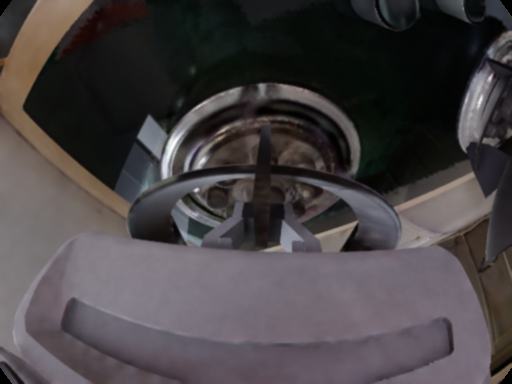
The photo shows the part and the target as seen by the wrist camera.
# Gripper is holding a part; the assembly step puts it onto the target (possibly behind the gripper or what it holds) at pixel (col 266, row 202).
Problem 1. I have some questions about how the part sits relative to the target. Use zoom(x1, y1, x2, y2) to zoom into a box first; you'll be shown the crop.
zoom(120, 20, 430, 330)
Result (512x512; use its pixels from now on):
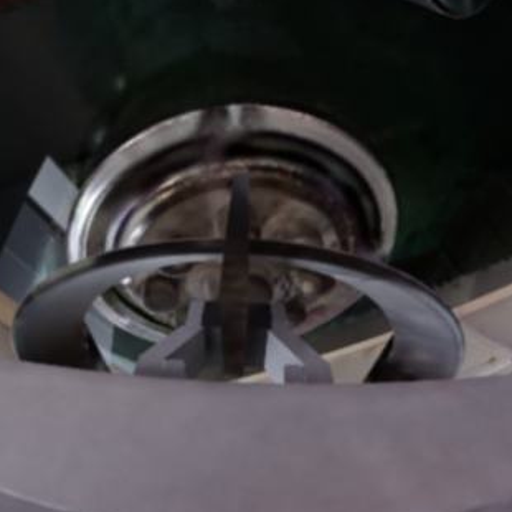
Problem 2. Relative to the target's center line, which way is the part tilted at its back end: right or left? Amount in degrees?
left, 8°
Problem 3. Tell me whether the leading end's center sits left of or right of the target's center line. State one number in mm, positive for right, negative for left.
-5
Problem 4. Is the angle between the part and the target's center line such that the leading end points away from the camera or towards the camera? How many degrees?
away, 1°
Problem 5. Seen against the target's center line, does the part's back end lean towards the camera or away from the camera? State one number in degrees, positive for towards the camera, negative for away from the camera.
1
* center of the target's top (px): (242, 301)
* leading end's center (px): (238, 331)
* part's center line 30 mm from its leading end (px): (236, 376)
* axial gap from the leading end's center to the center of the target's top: 22 mm
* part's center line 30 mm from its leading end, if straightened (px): (244, 376)
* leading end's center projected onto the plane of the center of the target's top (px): (234, 302)
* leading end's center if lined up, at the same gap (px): (246, 330)
